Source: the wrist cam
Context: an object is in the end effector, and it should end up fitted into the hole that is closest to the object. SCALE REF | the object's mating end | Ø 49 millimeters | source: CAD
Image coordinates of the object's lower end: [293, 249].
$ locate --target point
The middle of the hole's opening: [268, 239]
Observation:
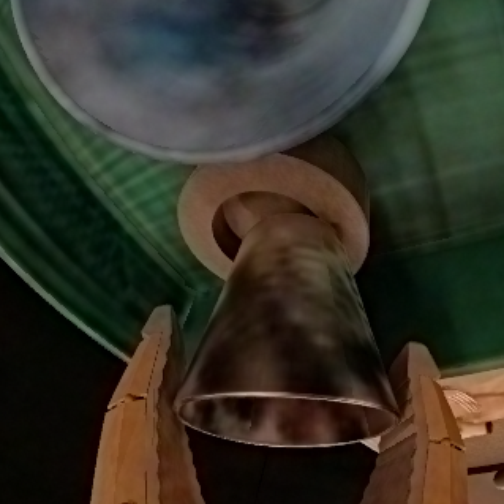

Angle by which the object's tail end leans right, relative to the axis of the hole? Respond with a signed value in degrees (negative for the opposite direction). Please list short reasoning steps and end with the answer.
Leading end at [293, 249]
50 mm back along its center line: [288, 354]
If it were straight, that would be at [269, 351]
The difference has a component of 18.5 px right
At about 2.87 px/mm, that's 18.5 / 2.87 = 6.4 mm
Its tail end leans asin(6.4 / 50) = 7° that way, so its leading end points left
Answer: +7
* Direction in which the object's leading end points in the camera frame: [0.01, -0.72, 0.69]
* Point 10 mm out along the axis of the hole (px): [263, 255]
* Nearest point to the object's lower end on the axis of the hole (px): [266, 246]
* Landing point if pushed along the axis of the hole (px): [294, 242]
